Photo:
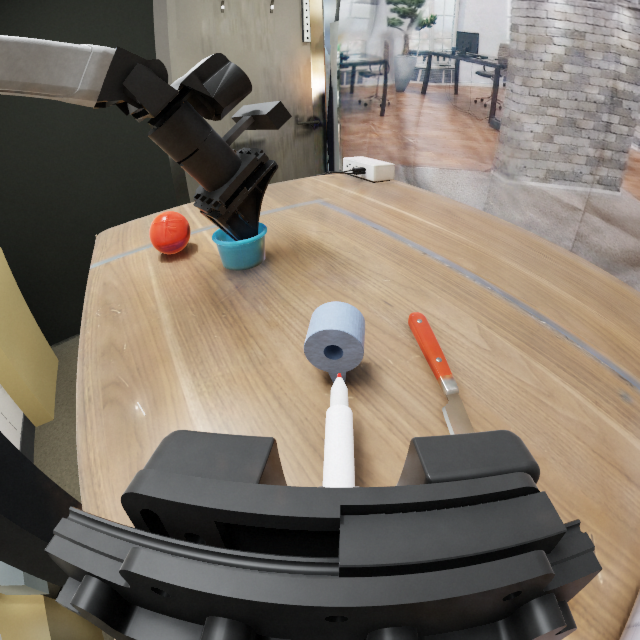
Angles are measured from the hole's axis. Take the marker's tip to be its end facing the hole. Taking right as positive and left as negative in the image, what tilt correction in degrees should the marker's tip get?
5°

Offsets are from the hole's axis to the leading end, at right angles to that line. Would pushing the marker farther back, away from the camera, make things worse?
Yes

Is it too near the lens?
No

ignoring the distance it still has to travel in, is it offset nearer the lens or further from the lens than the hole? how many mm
further from the lens, 2.5 mm

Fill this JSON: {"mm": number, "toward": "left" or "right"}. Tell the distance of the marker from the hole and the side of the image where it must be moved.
{"mm": 6.2, "toward": "left"}

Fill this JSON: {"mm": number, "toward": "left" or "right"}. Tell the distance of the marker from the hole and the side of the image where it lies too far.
{"mm": 6.2, "toward": "right"}

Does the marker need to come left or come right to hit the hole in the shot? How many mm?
Left, 6.2 mm

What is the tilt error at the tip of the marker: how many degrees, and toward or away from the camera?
8° away from the camera

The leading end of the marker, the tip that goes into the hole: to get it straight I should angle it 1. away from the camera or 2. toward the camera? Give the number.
2

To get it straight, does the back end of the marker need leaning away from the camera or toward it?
Away from the camera
